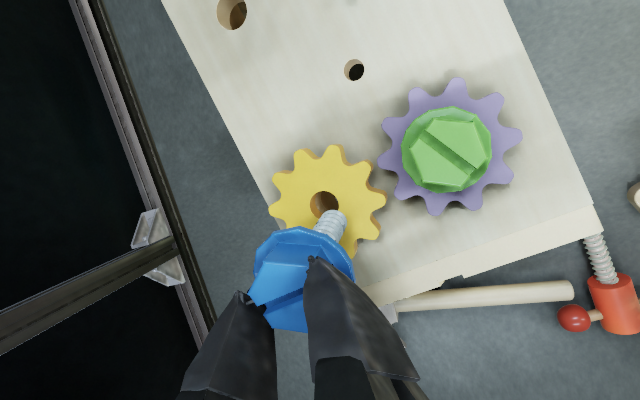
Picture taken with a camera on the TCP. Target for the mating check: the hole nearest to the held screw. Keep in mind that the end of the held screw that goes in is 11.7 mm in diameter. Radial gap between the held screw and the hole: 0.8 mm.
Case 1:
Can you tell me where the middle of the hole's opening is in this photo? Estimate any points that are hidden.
(324, 205)
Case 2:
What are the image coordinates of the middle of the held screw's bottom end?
(335, 220)
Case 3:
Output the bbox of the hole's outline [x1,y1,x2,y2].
[309, 191, 338, 220]
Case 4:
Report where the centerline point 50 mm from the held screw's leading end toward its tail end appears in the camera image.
(299, 285)
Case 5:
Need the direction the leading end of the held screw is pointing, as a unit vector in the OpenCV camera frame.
[0.26, -0.34, 0.90]
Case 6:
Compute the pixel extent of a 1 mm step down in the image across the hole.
2.2
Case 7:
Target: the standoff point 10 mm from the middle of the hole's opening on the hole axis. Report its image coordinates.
(318, 211)
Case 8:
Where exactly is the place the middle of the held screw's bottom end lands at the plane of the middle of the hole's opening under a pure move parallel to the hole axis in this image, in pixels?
(337, 218)
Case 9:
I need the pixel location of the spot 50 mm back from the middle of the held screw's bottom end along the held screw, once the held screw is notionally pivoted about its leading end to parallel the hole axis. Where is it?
(299, 264)
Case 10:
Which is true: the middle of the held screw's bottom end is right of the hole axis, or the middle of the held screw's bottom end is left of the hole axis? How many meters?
Right, 0.006 m
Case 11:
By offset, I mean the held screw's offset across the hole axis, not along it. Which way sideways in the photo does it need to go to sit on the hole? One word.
left
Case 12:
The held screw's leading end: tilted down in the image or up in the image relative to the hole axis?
Up
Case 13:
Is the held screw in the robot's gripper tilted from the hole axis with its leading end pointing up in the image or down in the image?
Up
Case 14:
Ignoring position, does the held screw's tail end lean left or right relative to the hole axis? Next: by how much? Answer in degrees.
0°
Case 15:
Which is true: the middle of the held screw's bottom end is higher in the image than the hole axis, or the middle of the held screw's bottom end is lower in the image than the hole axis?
Lower
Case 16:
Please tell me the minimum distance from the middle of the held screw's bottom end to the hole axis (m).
0.008 m
